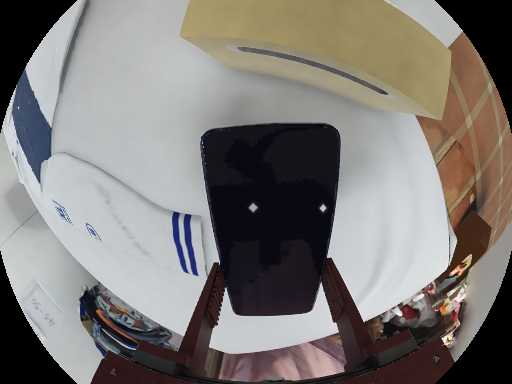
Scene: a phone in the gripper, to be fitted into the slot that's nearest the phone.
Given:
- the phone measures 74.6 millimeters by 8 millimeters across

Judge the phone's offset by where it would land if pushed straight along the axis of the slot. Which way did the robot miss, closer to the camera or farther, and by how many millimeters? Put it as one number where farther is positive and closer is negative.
+5.4 mm
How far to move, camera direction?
5.4 mm toward the camera.
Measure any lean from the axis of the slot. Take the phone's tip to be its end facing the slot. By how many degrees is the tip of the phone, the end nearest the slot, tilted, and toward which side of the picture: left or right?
15.9° to the left
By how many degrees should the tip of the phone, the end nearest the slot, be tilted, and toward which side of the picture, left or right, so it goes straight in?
15.9° to the right
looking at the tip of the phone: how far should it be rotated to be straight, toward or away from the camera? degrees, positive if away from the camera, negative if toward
-5.0°
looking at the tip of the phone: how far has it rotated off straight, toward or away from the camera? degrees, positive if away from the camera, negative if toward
+5.0°
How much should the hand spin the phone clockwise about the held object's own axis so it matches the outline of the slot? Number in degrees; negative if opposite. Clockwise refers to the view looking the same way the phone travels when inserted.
-3.9
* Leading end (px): [270, 122]
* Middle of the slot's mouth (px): [318, 65]
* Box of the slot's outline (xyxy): [235, 45, 391, 94]
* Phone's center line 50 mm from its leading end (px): [273, 212]
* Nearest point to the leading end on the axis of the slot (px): [301, 131]
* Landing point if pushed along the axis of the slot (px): [285, 60]
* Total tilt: 16.7 deg
